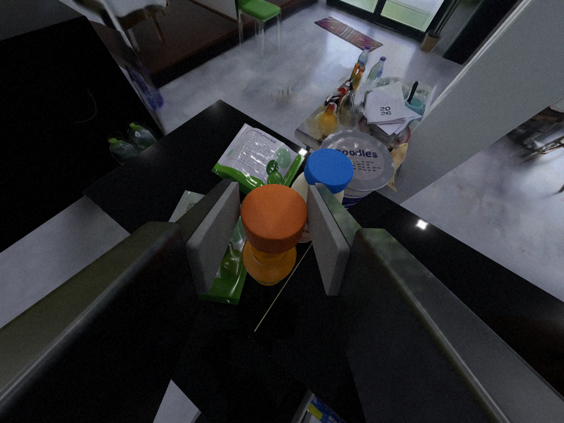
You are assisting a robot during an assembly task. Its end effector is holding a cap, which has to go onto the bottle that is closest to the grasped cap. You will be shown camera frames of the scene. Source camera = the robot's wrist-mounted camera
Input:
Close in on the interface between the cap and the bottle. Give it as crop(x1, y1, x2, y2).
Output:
crop(210, 170, 330, 290)
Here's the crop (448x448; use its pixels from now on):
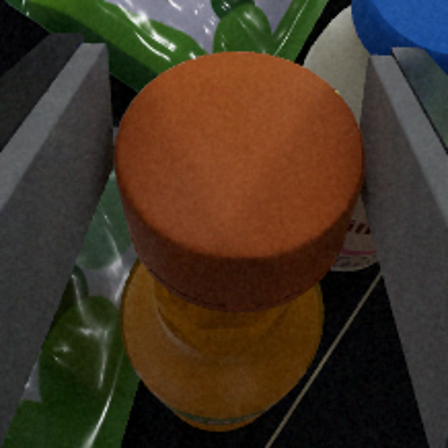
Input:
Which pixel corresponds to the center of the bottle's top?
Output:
[224, 266]
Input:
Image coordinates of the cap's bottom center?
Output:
[238, 207]
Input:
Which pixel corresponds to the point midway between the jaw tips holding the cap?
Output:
[236, 109]
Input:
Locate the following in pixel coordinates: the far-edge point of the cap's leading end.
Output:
[245, 118]
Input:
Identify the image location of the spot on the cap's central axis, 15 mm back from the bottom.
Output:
[241, 153]
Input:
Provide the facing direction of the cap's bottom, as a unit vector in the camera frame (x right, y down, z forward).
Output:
[-0.06, 0.53, 0.84]
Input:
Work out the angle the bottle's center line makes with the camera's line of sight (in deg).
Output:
14.7°
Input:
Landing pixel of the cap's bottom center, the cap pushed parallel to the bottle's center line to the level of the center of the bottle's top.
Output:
[234, 256]
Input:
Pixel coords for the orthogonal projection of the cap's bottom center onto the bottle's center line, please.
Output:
[227, 220]
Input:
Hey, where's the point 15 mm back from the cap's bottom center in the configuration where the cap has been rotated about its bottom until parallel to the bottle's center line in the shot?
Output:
[242, 168]
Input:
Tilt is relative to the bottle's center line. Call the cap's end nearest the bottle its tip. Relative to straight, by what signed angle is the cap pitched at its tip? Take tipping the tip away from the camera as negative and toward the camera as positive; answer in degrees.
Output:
+7.8°
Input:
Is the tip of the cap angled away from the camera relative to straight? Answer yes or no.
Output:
no
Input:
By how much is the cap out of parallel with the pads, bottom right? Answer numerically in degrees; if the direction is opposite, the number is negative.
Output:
-0.4
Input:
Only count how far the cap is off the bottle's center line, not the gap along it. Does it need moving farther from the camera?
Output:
No.
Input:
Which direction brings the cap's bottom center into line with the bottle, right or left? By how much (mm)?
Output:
Left, 1.5 mm
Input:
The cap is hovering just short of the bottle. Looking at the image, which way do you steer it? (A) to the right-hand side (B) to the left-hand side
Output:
B
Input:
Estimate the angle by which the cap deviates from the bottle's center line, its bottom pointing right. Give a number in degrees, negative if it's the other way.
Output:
1.2
